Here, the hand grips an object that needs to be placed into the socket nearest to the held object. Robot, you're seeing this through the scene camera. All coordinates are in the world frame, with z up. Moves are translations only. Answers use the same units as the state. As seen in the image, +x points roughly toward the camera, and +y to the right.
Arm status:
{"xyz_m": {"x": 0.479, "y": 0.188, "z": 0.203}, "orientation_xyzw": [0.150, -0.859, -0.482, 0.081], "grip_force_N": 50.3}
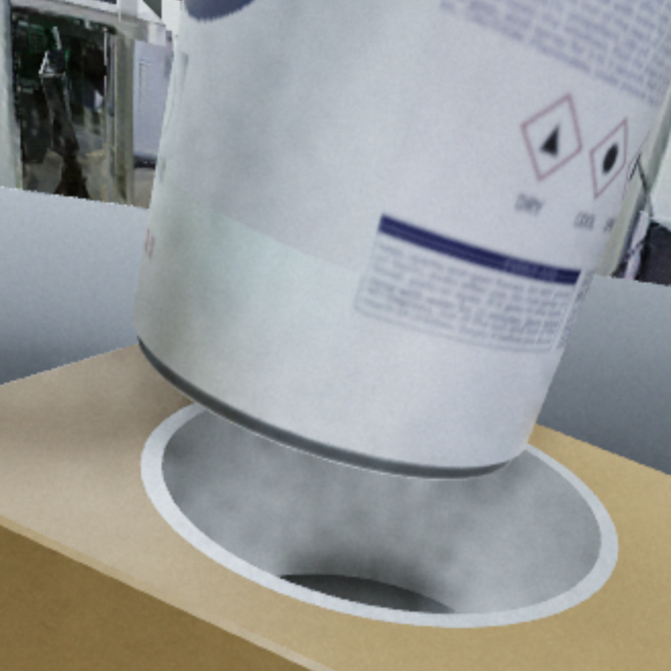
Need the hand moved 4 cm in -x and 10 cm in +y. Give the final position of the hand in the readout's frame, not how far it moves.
{"x": 0.439, "y": 0.288, "z": 0.203}
